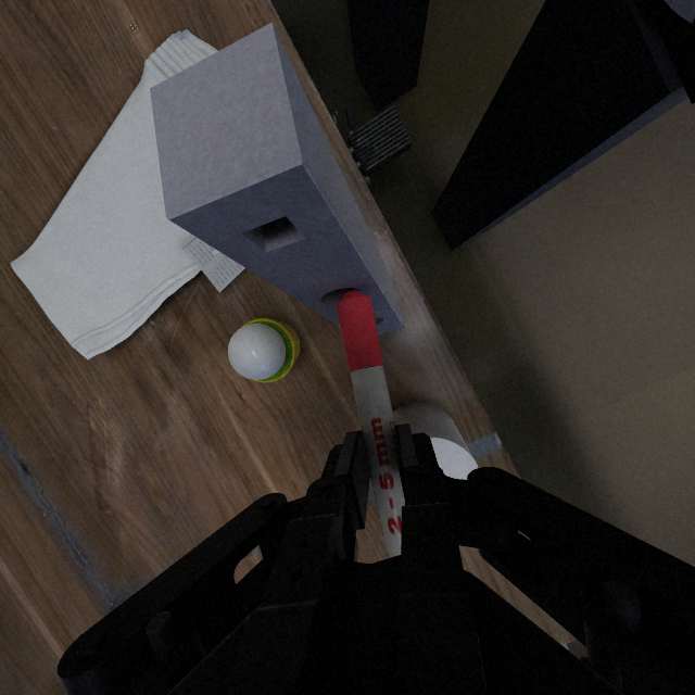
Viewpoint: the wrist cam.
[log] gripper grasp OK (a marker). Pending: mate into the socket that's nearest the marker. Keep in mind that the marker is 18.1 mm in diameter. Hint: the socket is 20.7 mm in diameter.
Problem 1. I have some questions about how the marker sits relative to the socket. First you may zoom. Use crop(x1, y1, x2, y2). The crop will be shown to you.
crop(250, 230, 460, 440)
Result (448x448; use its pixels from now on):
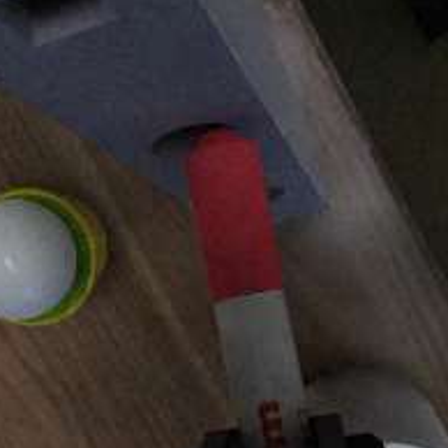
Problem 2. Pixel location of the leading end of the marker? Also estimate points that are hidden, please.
(216, 136)
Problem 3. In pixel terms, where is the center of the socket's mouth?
(192, 141)
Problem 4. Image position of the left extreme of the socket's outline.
(150, 151)
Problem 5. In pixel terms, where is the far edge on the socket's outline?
(196, 154)
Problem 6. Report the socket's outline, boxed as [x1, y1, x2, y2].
[150, 123, 235, 157]
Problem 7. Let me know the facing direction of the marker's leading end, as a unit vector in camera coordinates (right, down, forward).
[-0.18, -0.96, 0.20]
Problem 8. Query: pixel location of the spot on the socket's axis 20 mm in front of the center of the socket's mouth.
(210, 221)
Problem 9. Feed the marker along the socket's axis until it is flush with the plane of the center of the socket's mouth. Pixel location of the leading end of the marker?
(215, 130)
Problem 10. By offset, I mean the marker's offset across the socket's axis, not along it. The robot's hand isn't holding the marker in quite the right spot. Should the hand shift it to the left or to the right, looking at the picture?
It should shift it to the left.
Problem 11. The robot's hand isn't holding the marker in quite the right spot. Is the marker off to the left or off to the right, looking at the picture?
It's off to the right.
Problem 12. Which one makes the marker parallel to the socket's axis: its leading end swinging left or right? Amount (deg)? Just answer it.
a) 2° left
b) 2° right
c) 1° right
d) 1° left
a
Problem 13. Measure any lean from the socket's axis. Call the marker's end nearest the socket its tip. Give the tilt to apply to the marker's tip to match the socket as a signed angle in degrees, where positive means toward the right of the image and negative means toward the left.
-2°
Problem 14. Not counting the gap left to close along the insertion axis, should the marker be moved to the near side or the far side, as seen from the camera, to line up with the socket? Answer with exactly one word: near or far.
far
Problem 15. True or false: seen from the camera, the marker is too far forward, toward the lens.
True
